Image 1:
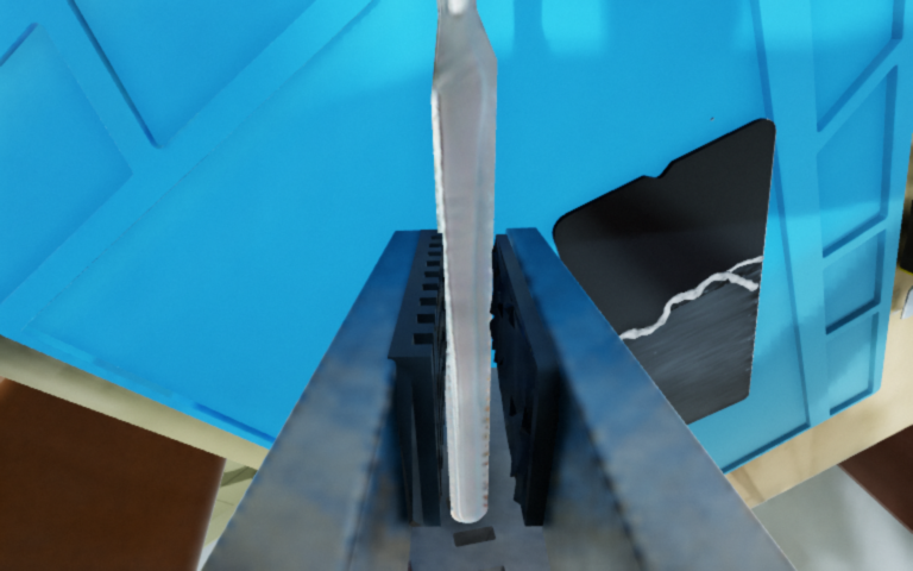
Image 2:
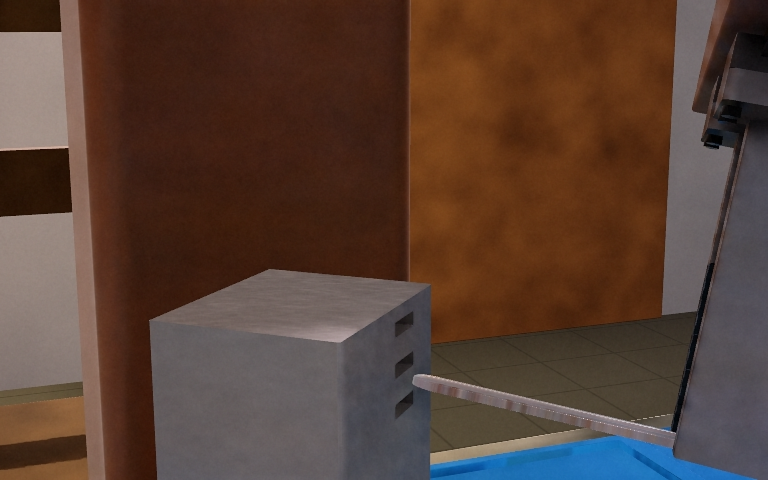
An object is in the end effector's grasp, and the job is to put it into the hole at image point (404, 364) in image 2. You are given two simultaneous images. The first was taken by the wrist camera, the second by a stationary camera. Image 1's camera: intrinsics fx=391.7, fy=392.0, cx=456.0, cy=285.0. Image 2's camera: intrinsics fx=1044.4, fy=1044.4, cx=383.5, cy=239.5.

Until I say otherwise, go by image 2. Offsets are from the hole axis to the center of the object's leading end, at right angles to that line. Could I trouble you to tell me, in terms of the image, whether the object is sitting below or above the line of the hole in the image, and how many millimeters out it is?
Below, 2.9 mm

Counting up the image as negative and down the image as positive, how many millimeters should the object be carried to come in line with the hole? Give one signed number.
-2.9 mm

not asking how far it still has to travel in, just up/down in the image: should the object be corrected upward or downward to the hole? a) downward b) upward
b

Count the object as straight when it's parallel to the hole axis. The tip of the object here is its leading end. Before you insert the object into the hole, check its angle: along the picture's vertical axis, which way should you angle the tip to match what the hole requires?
Down

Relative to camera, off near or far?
Far

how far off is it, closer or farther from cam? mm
farther, 2.3 mm

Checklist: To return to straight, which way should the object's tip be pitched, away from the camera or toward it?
The tip should be pitched 9° away from the camera.
